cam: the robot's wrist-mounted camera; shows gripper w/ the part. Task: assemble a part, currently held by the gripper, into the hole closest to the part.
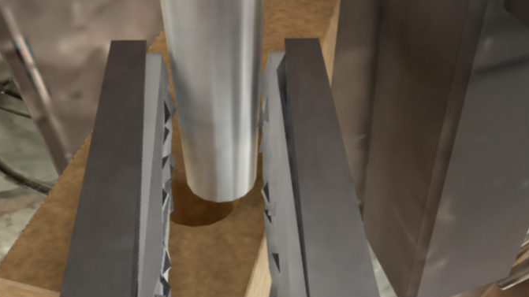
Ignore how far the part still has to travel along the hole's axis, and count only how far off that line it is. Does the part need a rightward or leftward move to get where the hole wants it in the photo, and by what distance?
Leftward, 4.2 mm
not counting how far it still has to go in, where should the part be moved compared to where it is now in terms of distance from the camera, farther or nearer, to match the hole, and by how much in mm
farther, 5.7 mm
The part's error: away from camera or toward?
Toward the camera.
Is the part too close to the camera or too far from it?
Too close
